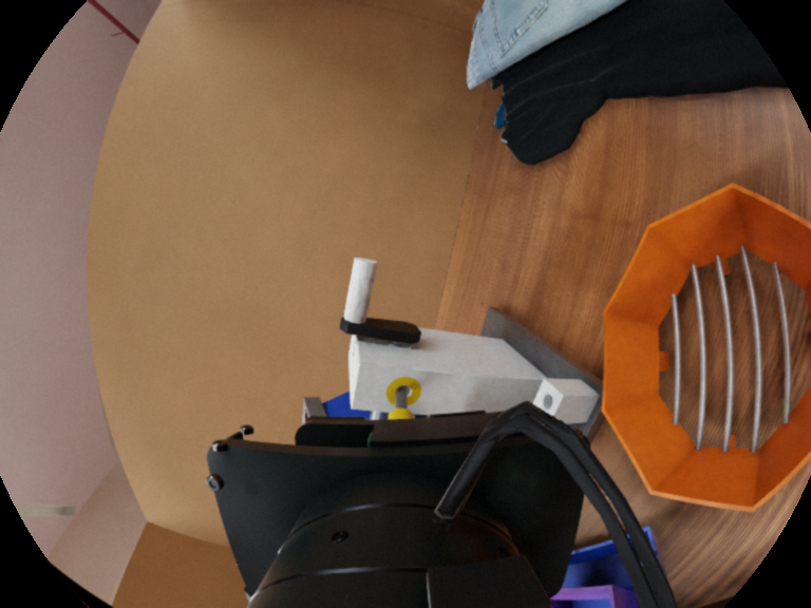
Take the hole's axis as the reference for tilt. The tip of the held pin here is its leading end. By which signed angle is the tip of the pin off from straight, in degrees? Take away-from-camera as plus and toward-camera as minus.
+10°

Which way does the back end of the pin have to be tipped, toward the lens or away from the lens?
Away from the lens

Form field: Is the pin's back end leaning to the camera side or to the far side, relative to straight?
The back end leans 10° to the camera side.

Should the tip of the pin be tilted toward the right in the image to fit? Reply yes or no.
no

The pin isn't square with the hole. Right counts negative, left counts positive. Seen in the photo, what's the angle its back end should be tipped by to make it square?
-8°

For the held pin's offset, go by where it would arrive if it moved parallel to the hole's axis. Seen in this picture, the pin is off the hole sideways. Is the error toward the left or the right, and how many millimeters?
Toward the left, 2.0 mm

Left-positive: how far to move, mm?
-2.0 mm
